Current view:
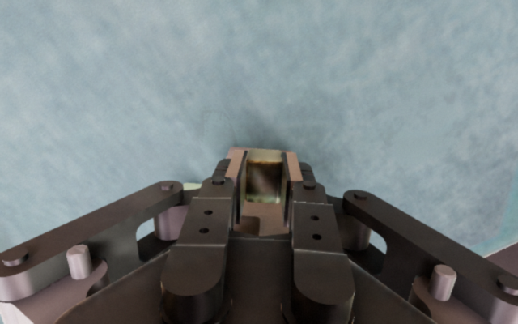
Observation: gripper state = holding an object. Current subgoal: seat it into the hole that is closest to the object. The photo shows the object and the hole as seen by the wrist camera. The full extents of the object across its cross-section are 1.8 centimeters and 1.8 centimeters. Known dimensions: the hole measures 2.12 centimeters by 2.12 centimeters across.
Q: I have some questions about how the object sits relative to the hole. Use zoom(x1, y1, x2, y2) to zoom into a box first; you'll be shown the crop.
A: zoom(190, 150, 340, 300)
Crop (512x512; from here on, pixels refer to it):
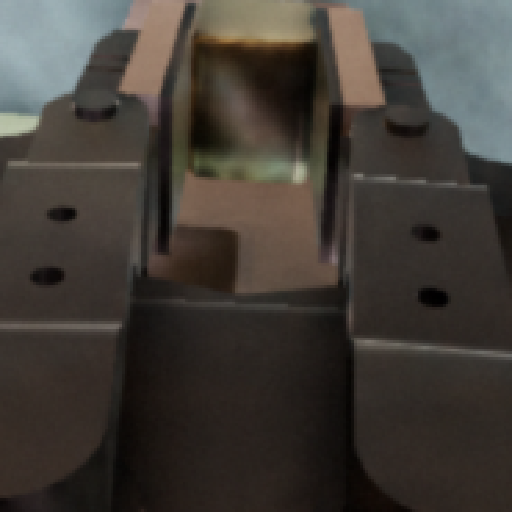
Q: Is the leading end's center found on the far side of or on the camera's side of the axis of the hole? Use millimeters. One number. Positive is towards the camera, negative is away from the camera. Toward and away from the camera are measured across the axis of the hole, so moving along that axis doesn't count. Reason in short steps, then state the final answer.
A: Leading end at (249, 154), hole at (174, 258)
Gap along the axis ≈ 22.5 mm
Pushed straight in, it lands at (240, 277)
Its miss has a component of 15.4 px towards the camera
Scale that way ≈ 3.4 px/mm
Offset = 15.4 / 3.4 = 4.5 mm
So: +4.5
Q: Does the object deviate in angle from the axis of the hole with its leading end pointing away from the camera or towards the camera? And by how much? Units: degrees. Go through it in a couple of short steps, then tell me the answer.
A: If it were straight, the object would be seen about 63° from end-on
It's seen about 62° from end-on
Its tail end leans 63 - 62 = 1° towards the camera, so its leading end points away from the camera
So: 1° away
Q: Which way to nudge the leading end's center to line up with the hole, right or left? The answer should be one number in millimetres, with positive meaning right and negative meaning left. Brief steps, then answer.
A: Leading end at (249, 154), hole at (174, 258)
Gap along the axis ≈ 22.5 mm
Pushed straight in, it lands at (240, 277)
Its miss has a component of 67.0 px right
Scale that way ≈ 6.04 px/mm
Offset = 67.0 / 6.04 = 11.1 mm
So: -11.1
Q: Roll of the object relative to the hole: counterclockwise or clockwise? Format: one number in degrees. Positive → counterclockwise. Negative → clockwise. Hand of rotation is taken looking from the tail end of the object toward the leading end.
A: -1
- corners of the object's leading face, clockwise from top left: (196, 125), (306, 131), (307, 187), (186, 179)
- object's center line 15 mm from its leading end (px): (254, 66)
